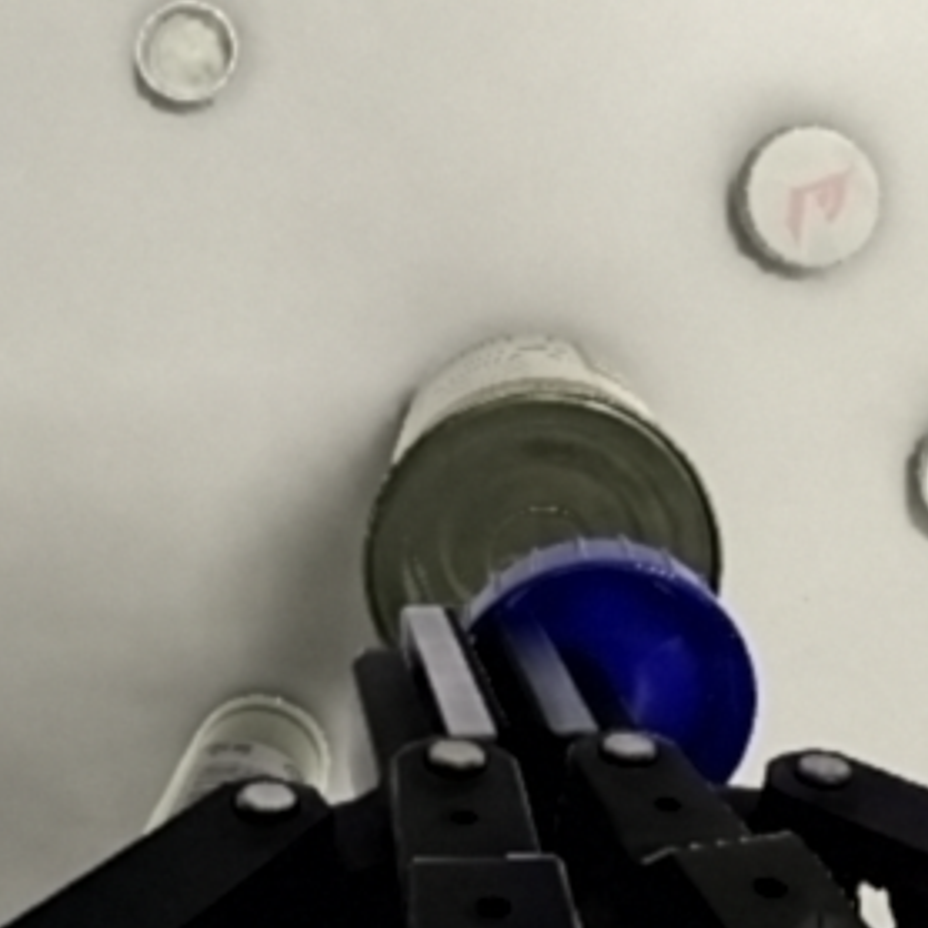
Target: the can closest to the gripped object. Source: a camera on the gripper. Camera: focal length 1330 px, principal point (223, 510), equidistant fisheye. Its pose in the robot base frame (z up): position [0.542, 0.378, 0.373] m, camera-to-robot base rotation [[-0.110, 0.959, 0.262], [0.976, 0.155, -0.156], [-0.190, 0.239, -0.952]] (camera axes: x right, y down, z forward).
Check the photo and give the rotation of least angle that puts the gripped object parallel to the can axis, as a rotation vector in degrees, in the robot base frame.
[1, -3, 0]
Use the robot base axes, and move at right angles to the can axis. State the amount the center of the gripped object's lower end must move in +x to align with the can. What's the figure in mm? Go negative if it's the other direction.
15
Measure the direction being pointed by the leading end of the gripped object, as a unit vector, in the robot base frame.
[-0.05, -0.02, -1.00]
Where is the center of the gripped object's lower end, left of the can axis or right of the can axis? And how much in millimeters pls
5 mm right
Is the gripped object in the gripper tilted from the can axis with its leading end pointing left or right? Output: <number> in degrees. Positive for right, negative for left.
0
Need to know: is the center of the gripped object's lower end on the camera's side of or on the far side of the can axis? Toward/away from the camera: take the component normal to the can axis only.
camera's side
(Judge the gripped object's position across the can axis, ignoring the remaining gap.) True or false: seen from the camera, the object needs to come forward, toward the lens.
False
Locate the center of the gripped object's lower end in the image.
(592, 675)
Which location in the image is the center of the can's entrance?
(543, 569)
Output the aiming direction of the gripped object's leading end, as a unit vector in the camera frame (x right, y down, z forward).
[0.18, -0.29, 0.94]
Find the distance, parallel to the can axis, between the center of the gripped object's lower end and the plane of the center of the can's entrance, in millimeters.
98 mm
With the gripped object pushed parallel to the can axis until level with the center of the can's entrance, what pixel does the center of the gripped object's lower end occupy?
(556, 500)
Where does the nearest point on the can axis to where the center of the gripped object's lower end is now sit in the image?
(570, 775)
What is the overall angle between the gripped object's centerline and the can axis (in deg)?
3
